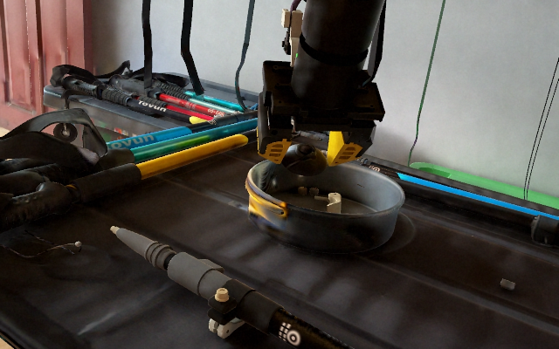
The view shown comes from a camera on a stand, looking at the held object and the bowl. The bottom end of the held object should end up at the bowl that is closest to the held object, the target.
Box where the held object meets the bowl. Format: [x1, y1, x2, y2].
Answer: [130, 19, 460, 349]
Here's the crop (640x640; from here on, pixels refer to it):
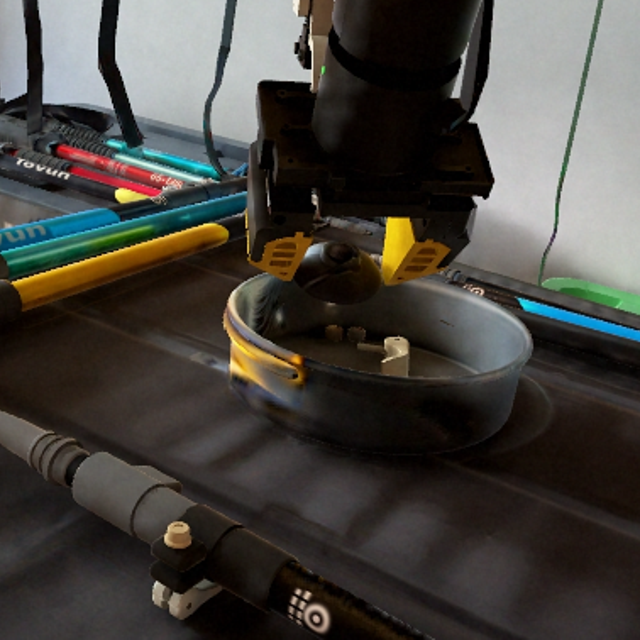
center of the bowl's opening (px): (379, 314)
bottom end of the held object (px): (336, 274)
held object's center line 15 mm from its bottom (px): (341, 252)
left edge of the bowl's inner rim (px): (236, 294)
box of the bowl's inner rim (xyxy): [236, 266, 525, 376]
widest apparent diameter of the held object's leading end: 91 px
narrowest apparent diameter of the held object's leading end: 57 px
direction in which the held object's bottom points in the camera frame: [-0.13, 0.75, 0.65]
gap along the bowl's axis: 12.2 mm
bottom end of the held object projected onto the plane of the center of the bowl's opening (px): (334, 296)
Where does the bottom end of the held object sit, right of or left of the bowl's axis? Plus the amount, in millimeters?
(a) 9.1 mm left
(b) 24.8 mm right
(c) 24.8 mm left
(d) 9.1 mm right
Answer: c
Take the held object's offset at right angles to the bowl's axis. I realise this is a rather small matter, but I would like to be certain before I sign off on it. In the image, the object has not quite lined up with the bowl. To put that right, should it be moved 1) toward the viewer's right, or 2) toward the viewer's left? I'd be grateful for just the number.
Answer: 1
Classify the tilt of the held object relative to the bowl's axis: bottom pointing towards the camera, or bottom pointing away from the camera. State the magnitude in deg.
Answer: away, 20°
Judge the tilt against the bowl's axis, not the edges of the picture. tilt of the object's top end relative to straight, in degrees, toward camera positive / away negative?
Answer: +20°
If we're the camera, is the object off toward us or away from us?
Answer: away from us
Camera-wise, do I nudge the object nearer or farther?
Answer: nearer
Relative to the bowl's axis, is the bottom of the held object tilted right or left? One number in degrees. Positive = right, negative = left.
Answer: -4
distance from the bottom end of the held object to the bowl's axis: 30.3 mm
